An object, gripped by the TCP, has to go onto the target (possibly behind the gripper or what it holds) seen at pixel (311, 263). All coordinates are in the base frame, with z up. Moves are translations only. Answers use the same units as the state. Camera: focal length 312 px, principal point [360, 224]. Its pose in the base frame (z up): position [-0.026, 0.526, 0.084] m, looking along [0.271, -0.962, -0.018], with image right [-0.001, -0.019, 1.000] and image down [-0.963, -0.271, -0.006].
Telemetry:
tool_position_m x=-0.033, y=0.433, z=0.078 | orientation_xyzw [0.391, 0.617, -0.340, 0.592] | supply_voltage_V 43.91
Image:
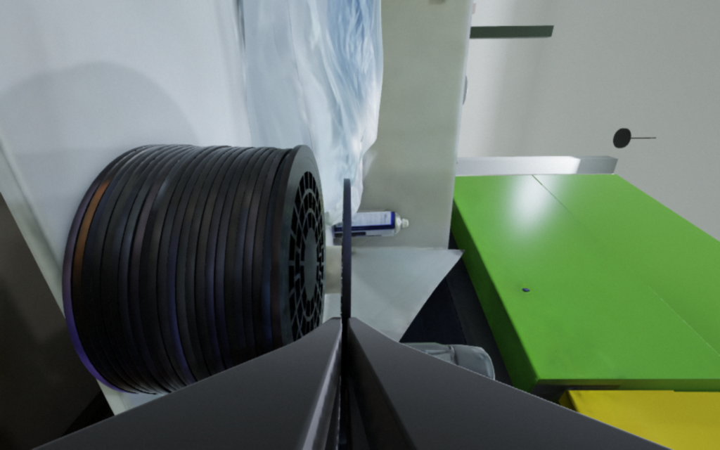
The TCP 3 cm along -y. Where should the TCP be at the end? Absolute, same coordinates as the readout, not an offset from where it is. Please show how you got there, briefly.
Now at x=-0.033, y=0.433, z=0.078
Move by x=0.000, y=-0.030, z=0.000
x: -0.033 + 0.000 = -0.033
y: 0.433 - 0.030 = 0.403
z: 0.078 + 0.000 = 0.078
Answer: x=-0.033, y=0.403, z=0.078
